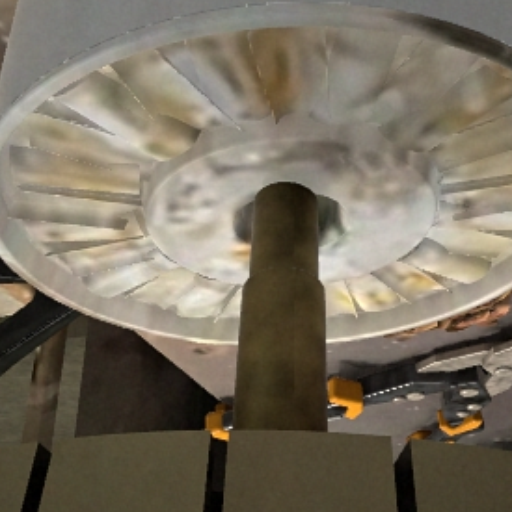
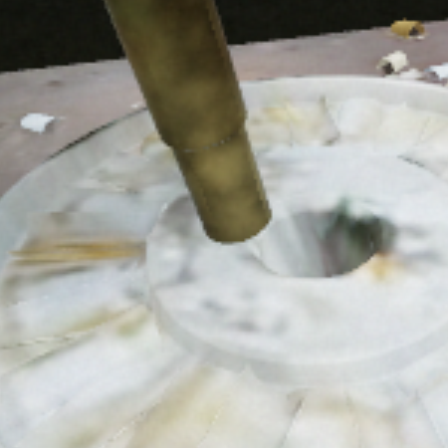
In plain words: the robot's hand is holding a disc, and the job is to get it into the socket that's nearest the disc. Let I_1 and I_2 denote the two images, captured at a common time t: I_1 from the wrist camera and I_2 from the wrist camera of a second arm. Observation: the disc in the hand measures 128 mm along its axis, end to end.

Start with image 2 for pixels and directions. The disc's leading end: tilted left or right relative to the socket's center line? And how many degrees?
10 degrees right
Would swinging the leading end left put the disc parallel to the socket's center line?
Yes
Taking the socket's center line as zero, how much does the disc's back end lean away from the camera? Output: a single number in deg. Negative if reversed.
-1
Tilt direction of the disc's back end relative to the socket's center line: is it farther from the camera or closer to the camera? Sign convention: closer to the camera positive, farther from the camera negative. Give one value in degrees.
1
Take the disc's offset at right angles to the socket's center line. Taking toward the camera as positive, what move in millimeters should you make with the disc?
1 mm
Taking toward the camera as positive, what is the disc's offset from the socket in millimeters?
-1 mm
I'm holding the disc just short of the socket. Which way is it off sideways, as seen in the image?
Left.
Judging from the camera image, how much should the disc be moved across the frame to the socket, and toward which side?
14 mm toward the right
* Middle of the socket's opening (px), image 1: (291, 224)
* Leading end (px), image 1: (286, 202)
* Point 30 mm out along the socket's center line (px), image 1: (297, 354)
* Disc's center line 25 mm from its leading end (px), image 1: (283, 306)
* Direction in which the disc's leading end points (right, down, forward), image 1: [0.01, -0.70, 0.71]
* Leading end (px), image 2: (238, 221)
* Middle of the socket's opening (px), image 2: (314, 232)
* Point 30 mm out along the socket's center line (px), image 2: (308, 90)
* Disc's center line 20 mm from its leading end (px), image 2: (207, 133)
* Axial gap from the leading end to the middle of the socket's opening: 3 mm
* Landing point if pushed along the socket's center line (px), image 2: (240, 234)
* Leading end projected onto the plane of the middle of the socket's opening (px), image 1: (285, 189)
